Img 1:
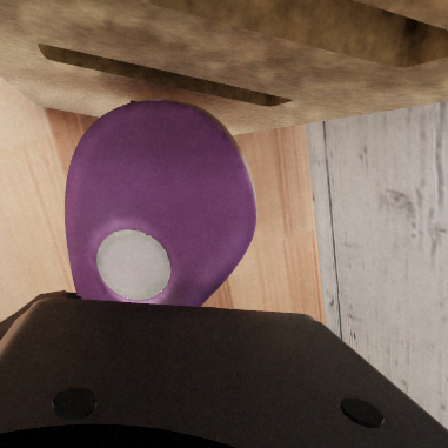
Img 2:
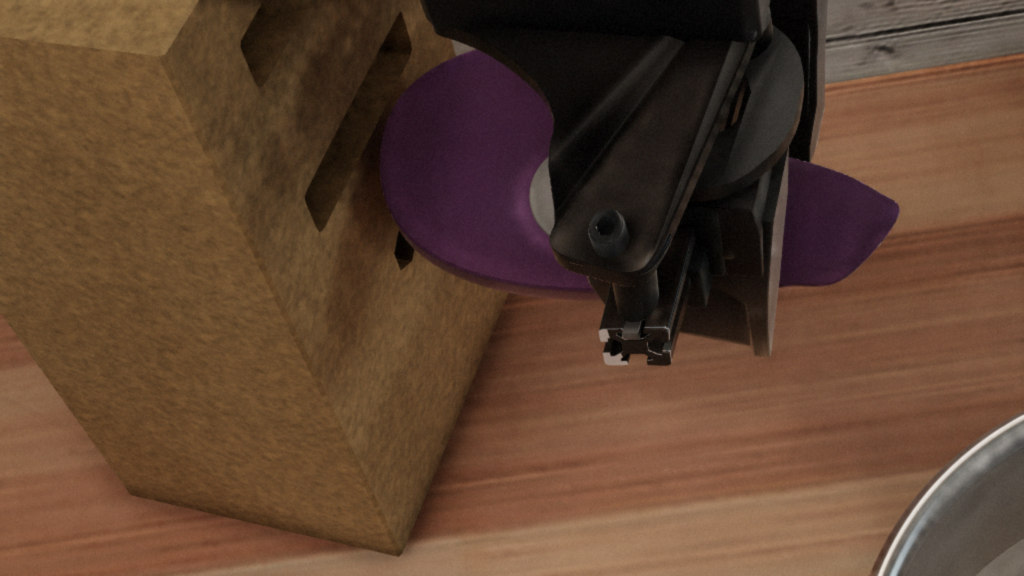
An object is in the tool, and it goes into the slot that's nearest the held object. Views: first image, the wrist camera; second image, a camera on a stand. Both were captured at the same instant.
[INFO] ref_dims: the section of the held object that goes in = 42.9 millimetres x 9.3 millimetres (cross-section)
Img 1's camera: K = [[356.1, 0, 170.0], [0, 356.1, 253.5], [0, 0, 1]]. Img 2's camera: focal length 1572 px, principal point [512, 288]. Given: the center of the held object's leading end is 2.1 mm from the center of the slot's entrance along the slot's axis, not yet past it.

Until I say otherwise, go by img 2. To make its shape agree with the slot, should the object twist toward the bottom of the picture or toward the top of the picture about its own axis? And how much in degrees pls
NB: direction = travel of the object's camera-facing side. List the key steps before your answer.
Across its leading end, its midline runs from [375, 183] to [395, 101]
Matched to the slot, that would run from [372, 175] to [397, 109]
So it's rolled about 22° toward the bottom of the picture
Answer: Up, 22°

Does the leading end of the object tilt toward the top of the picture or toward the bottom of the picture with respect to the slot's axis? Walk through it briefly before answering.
Leading end at [385, 142]
50 mm back along its center line: [669, 194]
If it were straight, that would be at [662, 180]
The difference has a component of 13.6 px toward the bottom of the picture
At about 6.03 px/mm, that's 13.6 / 6.03 = 2.3 mm
Its rear end leans asin(2.3 / 50) = 3° that way, so its leading end points toward the top of the picture
Answer: Up

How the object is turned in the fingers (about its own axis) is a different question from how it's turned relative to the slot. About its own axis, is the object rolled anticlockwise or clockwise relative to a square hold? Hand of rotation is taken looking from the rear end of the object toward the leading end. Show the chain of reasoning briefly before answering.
Across its leading end, its midline runs from [375, 183] to [395, 101]
Square in the fingers, that would run from [373, 178] to [397, 107]
So it's rolled about 17° anticlockwise
Answer: Anticlockwise

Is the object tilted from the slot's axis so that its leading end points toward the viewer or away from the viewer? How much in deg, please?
Toward, 11°

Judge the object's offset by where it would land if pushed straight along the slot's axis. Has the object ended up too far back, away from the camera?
Yes

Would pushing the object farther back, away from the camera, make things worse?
Yes

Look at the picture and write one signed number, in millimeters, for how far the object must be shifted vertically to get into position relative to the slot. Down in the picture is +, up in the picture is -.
-3.4 mm
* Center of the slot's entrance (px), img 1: [170, 79]
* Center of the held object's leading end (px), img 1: [169, 99]
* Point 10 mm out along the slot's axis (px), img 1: [162, 137]
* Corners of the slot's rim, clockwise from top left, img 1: [35, 41], [295, 99], [269, 107], [45, 59]
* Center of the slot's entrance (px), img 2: [361, 119]
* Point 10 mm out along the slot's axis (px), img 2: [415, 126]
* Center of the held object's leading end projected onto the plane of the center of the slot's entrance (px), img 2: [374, 140]
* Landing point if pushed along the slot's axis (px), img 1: [171, 88]
